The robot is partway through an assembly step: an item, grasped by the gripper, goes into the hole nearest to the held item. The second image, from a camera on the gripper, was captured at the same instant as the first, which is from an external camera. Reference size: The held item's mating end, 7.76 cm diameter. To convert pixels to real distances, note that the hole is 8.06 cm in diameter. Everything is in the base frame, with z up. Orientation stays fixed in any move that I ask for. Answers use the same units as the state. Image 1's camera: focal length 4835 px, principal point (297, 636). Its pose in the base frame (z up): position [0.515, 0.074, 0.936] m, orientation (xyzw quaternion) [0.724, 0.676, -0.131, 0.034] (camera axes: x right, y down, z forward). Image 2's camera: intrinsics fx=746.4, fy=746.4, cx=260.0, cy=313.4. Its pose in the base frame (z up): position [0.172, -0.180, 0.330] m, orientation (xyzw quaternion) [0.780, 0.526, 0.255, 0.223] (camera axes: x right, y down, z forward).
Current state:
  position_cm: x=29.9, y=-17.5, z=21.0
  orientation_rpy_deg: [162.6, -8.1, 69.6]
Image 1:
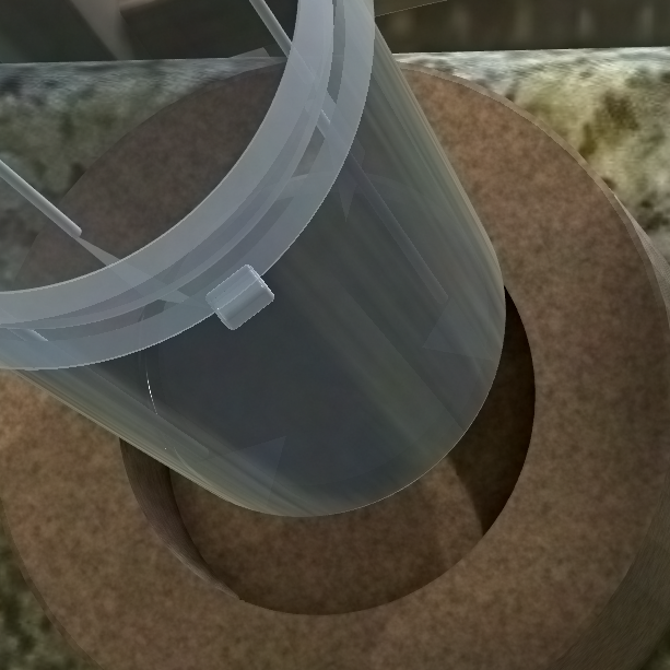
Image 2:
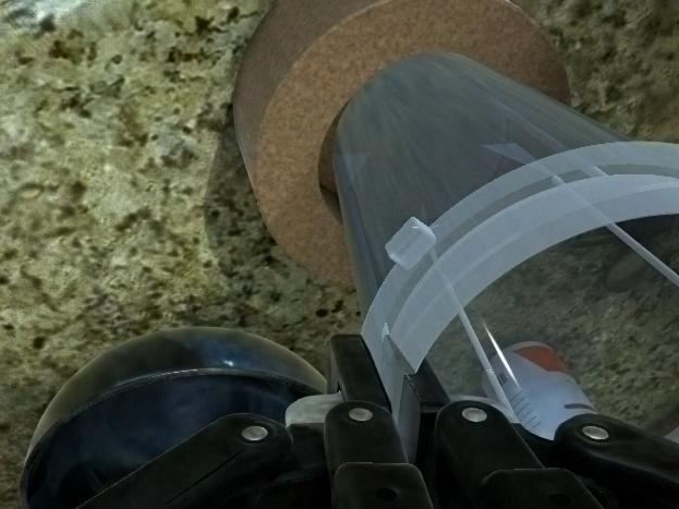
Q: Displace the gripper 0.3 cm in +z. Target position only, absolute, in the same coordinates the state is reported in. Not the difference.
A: x=29.9, y=-17.5, z=21.3
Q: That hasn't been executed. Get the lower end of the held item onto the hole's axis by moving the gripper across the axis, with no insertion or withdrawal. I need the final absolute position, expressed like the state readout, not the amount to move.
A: x=31.0, y=-17.8, z=21.0
